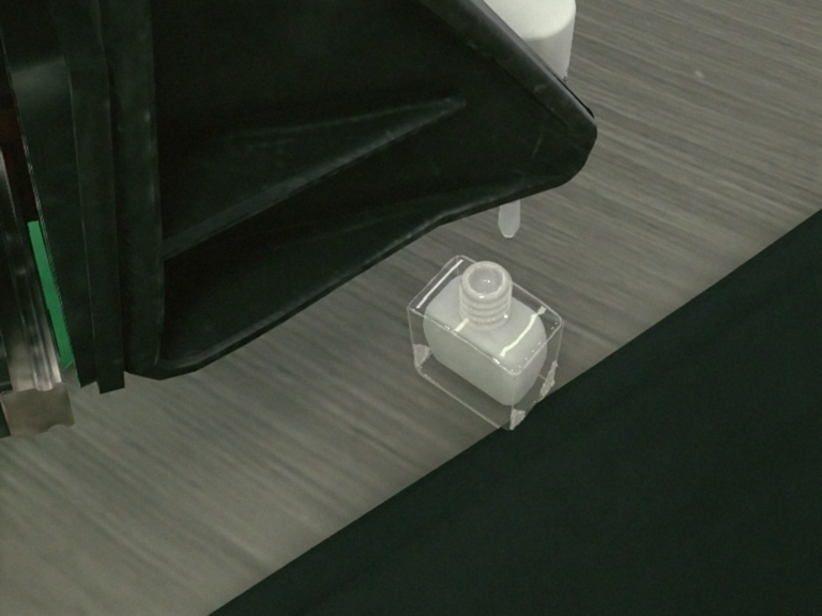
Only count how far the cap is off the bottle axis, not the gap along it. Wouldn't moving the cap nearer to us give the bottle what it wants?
No
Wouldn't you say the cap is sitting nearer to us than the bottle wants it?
Yes
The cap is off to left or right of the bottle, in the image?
Right
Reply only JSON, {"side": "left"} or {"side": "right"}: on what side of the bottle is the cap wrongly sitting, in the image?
{"side": "right"}
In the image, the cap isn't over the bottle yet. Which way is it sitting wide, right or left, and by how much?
Right, 4.4 mm
